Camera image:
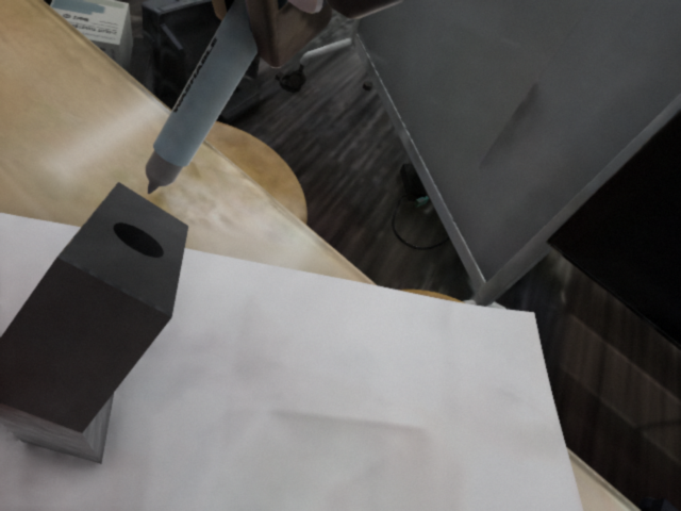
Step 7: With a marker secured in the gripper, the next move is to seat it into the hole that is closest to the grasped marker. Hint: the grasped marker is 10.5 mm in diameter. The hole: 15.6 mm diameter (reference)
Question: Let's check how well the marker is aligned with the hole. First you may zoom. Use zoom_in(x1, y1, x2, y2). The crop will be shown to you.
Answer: zoom_in(20, 30, 270, 280)
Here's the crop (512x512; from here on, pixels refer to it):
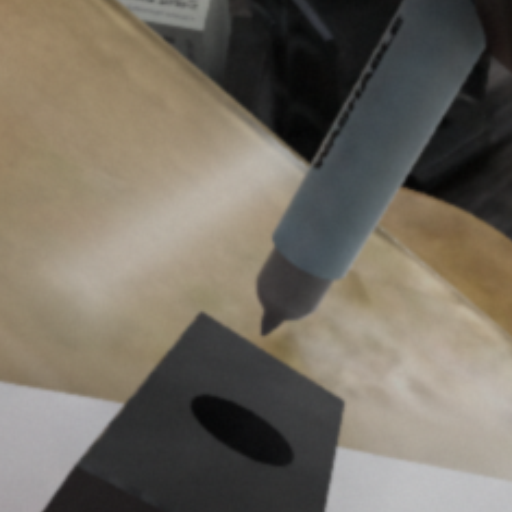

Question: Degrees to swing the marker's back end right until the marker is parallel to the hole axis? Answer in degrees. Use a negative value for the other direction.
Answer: 4

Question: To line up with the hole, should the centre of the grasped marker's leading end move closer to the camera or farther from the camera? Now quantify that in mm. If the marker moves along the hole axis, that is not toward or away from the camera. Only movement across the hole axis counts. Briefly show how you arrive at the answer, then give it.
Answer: Leading end at x=263, y=334, hole at x=243, y=430
Gap along the axis ≈ 12.2 mm
Pushed straight in, it lands at x=215, y=400
Its miss has a component of 10.4 px farther from the camera
Scale that way ≈ 2.67 px/mm
Offset = 10.4 / 2.67 = 3.9 mm
Answer: closer, 3.9 mm

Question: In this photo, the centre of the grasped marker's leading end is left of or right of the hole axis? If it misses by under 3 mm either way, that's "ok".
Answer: left

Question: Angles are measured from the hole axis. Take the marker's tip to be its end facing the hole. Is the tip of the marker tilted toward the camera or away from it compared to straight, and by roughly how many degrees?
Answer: Away from the camera, 15°

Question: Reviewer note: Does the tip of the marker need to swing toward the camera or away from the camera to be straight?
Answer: The tip needs to swing 15° toward the camera.
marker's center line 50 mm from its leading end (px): x=443, y=26
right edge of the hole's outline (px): x=293, y=460
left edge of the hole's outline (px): x=192, y=398
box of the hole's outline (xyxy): [190, 395, 293, 465]
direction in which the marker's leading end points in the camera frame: [-0.61, 0.68, 0.42]
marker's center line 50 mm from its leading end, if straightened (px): x=474, y=40
